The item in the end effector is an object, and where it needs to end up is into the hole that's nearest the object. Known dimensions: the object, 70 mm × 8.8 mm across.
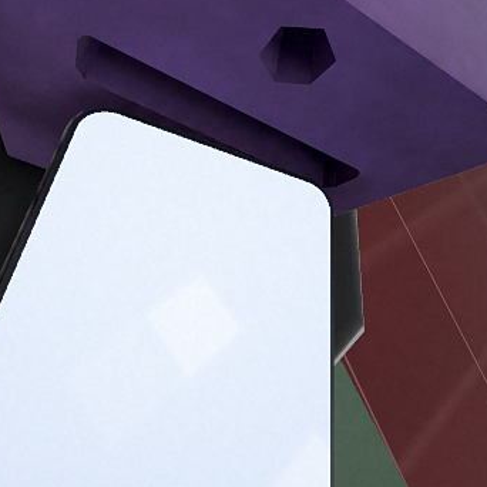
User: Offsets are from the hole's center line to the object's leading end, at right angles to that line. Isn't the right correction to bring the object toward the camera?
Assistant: Yes
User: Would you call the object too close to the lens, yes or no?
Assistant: No
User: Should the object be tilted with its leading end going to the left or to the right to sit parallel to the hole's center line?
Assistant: right
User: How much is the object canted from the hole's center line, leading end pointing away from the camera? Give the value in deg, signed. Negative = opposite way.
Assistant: 2
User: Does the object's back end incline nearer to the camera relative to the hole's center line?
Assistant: yes
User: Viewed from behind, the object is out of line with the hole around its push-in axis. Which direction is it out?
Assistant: Counterclockwise
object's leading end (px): [217, 150]
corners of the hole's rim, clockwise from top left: [77, 29], [365, 173], [327, 190], [74, 75]
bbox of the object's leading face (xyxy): [101, 102, 314, 187]
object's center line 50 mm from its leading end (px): [178, 357]
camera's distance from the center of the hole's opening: 8.2 cm
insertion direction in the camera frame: [0.20, -0.90, 0.39]
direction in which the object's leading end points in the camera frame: [0.16, -0.89, 0.43]
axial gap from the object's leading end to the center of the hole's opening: 2.8 mm
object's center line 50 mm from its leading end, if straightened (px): [168, 354]
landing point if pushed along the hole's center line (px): [219, 141]
